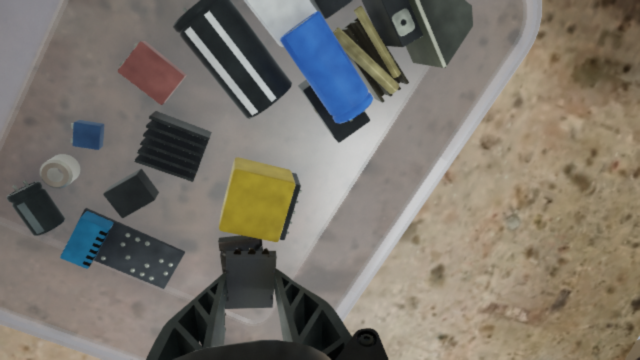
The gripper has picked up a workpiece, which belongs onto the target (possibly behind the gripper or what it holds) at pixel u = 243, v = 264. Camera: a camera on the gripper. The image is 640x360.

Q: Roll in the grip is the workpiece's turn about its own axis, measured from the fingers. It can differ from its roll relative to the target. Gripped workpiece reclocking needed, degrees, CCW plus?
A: +6°

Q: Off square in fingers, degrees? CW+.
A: +6°

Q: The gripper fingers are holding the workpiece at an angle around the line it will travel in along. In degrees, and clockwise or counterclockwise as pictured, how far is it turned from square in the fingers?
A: 6 degrees, clockwise

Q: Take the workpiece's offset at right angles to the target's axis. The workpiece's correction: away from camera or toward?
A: Away from the camera.

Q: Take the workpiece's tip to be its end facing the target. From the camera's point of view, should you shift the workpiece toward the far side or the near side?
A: The far side

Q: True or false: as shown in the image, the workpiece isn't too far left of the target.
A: True

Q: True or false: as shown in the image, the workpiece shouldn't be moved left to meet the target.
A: False

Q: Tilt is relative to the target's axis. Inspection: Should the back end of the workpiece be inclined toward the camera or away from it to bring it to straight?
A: The back end should be inclined 7° toward the camera.

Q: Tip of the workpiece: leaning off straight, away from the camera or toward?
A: Toward

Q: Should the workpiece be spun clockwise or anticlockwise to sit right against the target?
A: anticlockwise

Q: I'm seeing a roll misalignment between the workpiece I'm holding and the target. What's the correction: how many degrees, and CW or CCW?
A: 8° CCW
